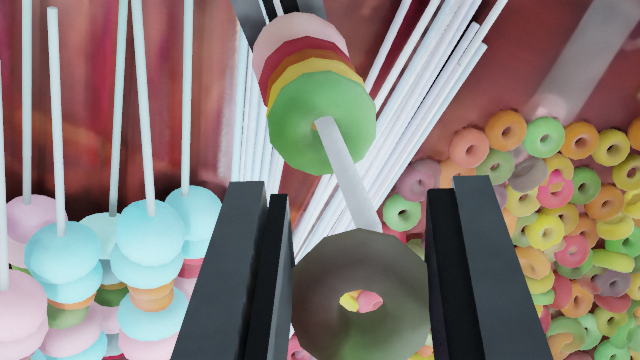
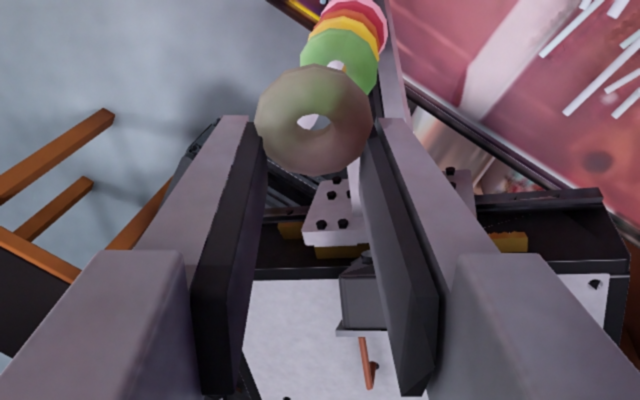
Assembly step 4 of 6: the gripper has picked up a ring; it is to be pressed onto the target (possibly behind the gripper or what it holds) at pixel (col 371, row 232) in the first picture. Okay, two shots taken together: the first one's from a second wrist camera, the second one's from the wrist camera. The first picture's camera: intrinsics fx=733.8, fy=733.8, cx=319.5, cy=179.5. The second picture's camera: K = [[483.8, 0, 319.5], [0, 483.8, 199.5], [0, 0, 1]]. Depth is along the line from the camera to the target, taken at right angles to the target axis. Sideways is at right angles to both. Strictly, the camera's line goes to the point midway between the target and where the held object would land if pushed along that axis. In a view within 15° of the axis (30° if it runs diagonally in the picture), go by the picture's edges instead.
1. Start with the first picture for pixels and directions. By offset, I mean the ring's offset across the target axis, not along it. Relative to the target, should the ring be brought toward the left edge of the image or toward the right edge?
It should be brought toward the right edge.
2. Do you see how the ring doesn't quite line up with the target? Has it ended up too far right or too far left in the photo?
It's ended up too far left.
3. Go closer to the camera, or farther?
Closer.
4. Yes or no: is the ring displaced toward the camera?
No
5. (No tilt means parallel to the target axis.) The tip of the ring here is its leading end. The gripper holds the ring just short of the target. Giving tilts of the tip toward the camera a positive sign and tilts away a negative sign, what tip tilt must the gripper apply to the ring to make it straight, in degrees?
+12°
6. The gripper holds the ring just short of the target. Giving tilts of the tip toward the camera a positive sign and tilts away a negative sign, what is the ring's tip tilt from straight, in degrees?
-12°
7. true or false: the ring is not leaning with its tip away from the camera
false
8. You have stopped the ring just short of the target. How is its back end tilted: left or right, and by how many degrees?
Left, 10°
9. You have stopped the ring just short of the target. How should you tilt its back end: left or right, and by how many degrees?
Right, 10°
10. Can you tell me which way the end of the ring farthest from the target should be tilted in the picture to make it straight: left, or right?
Right
